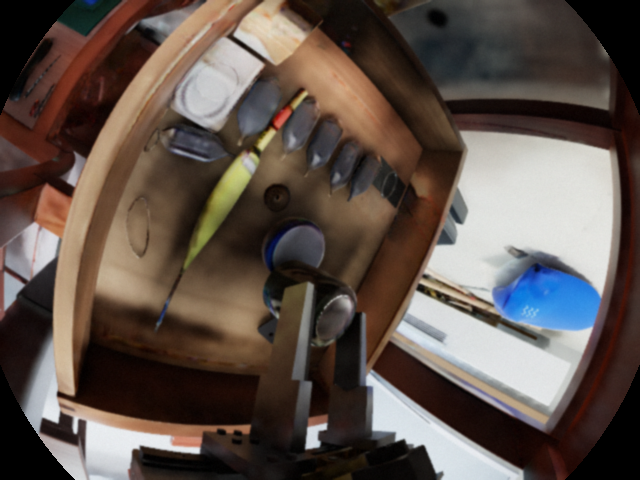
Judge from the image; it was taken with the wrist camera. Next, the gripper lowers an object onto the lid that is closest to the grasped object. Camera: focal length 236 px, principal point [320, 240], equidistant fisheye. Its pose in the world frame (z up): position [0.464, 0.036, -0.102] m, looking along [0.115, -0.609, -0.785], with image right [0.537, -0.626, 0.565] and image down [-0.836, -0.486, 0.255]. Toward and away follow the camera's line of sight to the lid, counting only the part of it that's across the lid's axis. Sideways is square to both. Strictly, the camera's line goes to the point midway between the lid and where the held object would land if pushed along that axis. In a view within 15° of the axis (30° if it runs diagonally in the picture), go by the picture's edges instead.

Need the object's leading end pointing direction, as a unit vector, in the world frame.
[-0.12, -0.01, -0.99]
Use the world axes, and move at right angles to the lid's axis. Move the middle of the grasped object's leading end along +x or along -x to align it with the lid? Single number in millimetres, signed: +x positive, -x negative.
24
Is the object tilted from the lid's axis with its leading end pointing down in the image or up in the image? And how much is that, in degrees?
down, 7 degrees
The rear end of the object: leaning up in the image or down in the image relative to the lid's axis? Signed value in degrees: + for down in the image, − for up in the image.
-7
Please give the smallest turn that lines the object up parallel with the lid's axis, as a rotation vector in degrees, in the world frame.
[1, -7, 0]
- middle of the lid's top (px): [299, 252]
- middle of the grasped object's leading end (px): [286, 285]
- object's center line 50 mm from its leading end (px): [335, 314]
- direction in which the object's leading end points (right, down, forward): [-0.62, -0.15, 0.77]
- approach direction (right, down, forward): [-0.57, -0.26, 0.78]
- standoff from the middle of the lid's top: 4 mm
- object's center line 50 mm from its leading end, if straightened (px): [330, 324]
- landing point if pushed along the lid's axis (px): [283, 283]
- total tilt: 7 degrees
